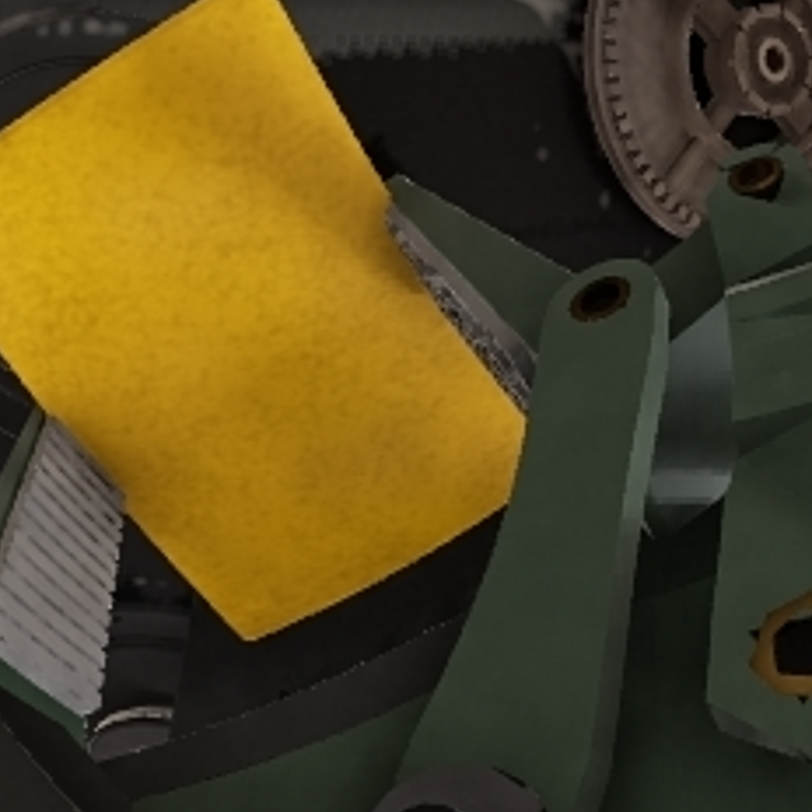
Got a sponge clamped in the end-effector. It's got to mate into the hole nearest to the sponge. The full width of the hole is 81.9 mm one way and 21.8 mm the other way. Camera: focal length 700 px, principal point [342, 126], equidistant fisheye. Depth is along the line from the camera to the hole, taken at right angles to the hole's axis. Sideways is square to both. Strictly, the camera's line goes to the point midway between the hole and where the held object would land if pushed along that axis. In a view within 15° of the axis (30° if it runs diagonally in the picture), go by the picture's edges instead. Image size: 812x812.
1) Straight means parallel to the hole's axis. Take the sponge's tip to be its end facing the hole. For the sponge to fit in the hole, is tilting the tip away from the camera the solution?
No
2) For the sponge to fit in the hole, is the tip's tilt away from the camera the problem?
Yes
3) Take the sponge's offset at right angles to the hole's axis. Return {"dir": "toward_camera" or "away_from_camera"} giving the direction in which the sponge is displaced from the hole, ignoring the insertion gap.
{"dir": "away_from_camera"}
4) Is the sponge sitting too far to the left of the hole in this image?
No
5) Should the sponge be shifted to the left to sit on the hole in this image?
Yes
